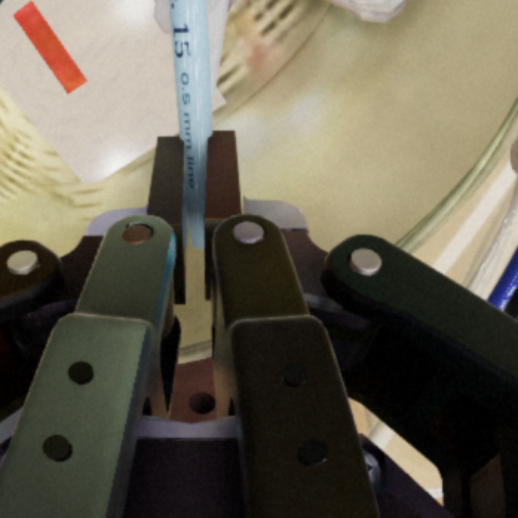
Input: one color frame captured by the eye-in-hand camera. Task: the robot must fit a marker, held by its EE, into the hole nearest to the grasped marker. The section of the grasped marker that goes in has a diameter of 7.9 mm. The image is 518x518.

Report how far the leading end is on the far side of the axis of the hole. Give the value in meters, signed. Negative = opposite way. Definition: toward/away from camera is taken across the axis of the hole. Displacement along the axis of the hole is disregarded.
+0.004
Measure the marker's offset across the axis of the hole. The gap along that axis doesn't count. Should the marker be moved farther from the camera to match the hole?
No
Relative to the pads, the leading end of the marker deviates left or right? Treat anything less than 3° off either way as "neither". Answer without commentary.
neither
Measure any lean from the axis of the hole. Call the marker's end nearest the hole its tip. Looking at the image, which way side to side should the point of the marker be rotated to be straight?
Left
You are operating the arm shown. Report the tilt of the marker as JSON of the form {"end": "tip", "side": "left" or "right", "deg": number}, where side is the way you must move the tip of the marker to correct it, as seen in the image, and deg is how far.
{"end": "tip", "side": "left", "deg": 5}
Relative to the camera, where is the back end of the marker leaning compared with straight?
Away from the camera
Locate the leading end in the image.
[201, 245]
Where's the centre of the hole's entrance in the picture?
[202, 402]
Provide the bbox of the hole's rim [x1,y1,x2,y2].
[188, 392, 215, 414]
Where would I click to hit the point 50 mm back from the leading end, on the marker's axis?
[192, 63]
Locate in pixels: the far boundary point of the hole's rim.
[203, 392]
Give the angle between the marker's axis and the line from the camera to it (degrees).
58°
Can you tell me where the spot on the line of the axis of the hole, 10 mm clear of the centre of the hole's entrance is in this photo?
[204, 388]
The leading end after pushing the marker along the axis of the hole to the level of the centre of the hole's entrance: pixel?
[189, 393]
